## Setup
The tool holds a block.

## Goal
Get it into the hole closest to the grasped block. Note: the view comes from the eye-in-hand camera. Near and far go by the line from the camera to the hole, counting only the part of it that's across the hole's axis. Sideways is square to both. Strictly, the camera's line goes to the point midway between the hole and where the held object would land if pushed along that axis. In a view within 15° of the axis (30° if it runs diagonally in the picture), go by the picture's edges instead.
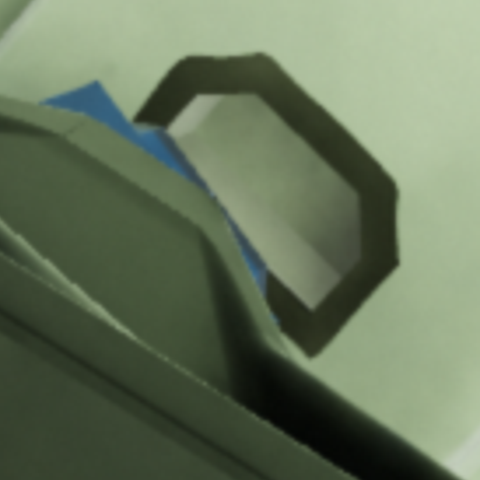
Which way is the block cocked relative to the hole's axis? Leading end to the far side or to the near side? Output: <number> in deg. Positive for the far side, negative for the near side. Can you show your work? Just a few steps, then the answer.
If it were straight, the block would be seen about 22° from end-on
It's seen about 23° from end-on
Its tail end leans 23 - 22 = 1° to the far side, so its leading end points to the near side
Answer: -1
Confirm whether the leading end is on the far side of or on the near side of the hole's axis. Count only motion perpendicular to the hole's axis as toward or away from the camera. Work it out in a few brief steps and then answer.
Leading end at [175, 227], hole at [266, 188]
Gap along the axis ≈ 15.9 mm
Pushed straight in, it lands at [244, 193]
Its miss has a component of 22.0 px to the far side
Scale that way ≈ 11.92 px/mm
Offset = 22.0 / 11.92 = 1.8 mm
Answer: far side
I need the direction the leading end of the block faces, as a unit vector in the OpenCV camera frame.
[0.39, -0.18, 0.90]
